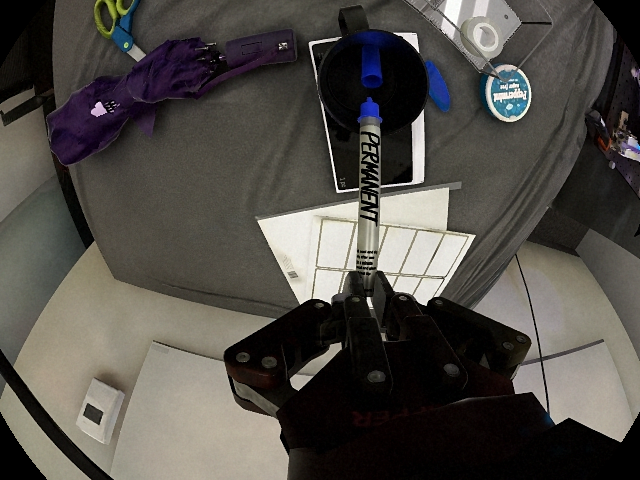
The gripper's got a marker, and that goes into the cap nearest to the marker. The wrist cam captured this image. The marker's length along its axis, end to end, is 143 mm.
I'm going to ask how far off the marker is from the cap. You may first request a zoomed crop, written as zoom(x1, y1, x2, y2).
zoom(320, 20, 460, 160)
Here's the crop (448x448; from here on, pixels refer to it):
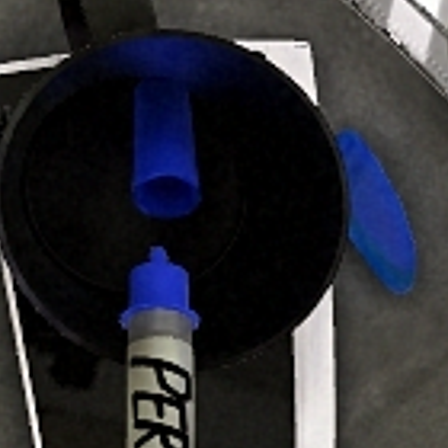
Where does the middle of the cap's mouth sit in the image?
(166, 196)
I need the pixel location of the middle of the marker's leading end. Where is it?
(158, 247)
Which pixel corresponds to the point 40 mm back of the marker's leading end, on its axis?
(160, 403)
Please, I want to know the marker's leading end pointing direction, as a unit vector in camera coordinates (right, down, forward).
[0.04, -1.00, -0.04]
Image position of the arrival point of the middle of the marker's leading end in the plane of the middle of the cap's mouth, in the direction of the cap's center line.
(155, 169)
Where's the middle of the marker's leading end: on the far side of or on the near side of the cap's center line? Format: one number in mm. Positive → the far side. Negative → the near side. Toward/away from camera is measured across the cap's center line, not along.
-10
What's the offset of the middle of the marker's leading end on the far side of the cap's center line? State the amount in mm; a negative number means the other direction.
-10
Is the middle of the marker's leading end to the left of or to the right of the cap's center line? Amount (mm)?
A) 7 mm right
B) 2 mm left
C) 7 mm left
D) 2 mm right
B
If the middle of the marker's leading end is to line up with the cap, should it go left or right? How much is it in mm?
right, 2 mm
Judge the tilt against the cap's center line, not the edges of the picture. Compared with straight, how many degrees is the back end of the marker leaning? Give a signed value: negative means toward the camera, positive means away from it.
+11°
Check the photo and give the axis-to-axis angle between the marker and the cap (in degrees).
11°
